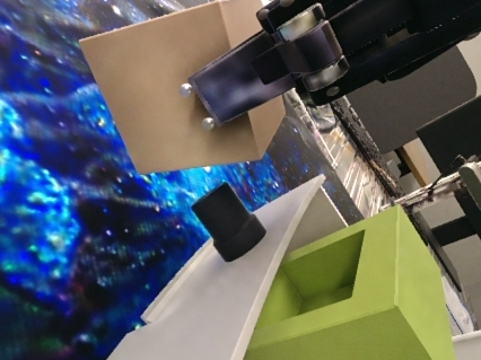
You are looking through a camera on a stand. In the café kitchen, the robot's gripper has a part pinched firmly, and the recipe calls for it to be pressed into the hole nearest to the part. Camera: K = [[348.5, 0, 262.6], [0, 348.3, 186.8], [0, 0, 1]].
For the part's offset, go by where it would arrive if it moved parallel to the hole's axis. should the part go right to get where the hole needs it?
no

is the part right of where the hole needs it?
yes

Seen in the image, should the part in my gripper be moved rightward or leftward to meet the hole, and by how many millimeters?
Leftward, 2 mm

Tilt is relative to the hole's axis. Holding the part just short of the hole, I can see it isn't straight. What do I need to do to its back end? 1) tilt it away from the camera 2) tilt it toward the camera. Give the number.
1

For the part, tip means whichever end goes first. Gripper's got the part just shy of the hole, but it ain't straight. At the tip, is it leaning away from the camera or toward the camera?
Away

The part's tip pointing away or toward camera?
away

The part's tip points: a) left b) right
a

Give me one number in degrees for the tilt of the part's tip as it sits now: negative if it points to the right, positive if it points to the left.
+16°

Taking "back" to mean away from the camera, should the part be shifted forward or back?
forward
